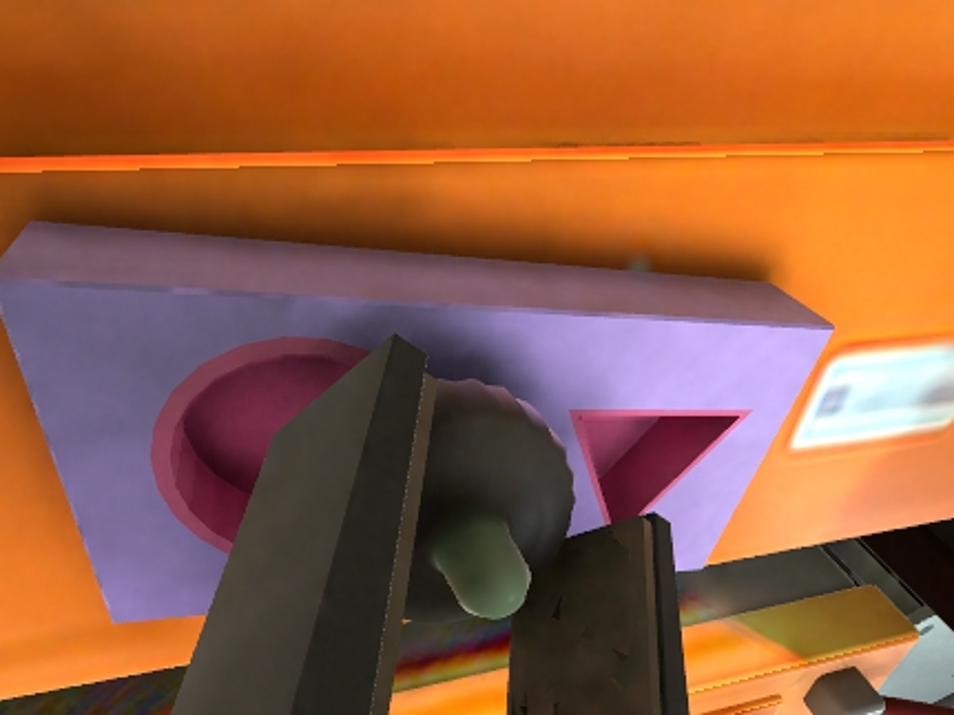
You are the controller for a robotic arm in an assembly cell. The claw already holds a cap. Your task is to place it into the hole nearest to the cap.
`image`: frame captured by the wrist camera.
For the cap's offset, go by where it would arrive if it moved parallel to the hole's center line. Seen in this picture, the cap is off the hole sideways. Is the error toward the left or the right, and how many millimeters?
Toward the right, 18 mm

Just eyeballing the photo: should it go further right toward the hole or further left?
It should go further left.

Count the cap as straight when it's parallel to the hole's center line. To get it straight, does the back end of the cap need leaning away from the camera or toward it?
Away from the camera

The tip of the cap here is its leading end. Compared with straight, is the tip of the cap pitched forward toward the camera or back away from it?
The tip is pitched back away from the camera.

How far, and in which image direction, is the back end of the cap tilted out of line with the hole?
5° to the right
